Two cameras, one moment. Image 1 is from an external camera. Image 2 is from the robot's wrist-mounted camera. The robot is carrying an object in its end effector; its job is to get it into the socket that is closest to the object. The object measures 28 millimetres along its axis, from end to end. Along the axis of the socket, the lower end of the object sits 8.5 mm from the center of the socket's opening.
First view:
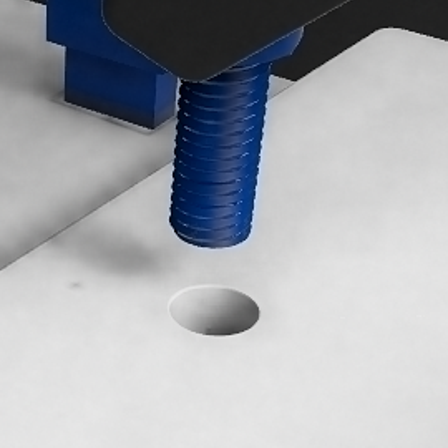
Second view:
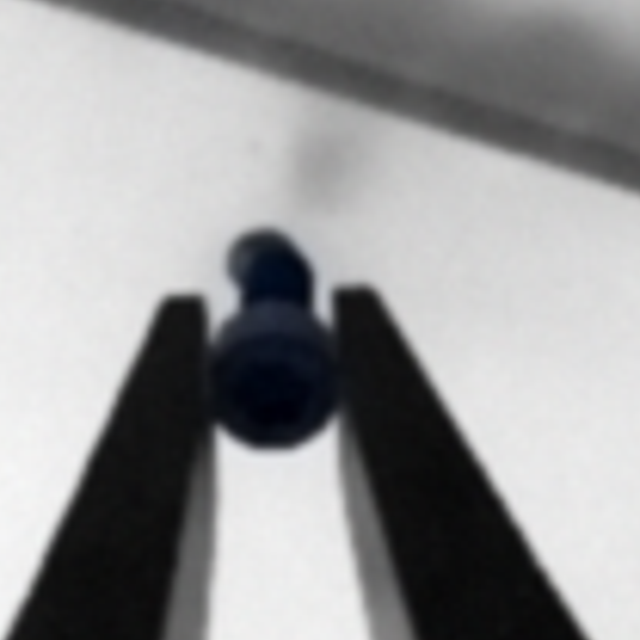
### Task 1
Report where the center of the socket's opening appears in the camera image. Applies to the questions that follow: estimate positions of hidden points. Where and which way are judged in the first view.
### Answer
[214, 309]
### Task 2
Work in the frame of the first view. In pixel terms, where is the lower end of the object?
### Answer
[209, 226]
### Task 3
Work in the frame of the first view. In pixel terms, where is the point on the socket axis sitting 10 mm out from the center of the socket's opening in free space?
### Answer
[224, 226]
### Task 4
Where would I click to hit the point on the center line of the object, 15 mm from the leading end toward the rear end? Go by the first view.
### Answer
[223, 90]
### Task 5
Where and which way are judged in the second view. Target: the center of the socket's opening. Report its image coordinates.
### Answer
[264, 264]
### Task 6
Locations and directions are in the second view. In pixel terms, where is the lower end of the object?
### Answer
[278, 278]
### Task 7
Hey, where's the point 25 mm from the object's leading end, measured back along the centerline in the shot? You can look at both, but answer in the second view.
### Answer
[273, 378]
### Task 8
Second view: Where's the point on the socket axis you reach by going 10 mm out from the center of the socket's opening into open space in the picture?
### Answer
[263, 297]
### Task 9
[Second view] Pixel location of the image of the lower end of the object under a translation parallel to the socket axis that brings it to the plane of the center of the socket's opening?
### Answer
[278, 250]
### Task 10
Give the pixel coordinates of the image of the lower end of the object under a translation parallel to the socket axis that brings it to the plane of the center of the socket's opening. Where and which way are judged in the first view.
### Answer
[201, 296]
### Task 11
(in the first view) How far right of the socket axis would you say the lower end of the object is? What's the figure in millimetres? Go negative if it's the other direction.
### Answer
-1
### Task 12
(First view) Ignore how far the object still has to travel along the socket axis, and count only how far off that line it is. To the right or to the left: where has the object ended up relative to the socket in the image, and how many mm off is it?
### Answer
To the left, 1 mm
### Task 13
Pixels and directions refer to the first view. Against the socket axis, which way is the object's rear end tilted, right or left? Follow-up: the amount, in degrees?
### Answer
Left, 1°
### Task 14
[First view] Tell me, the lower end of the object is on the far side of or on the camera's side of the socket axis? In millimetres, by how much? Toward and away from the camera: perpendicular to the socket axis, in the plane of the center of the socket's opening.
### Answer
Far side, 2 mm
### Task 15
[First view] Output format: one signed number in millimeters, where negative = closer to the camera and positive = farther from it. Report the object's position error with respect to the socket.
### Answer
2
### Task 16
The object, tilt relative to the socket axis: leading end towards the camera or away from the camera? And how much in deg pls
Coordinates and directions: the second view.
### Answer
0°
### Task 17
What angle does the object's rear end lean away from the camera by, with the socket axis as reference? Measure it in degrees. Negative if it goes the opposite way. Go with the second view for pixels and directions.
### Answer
0
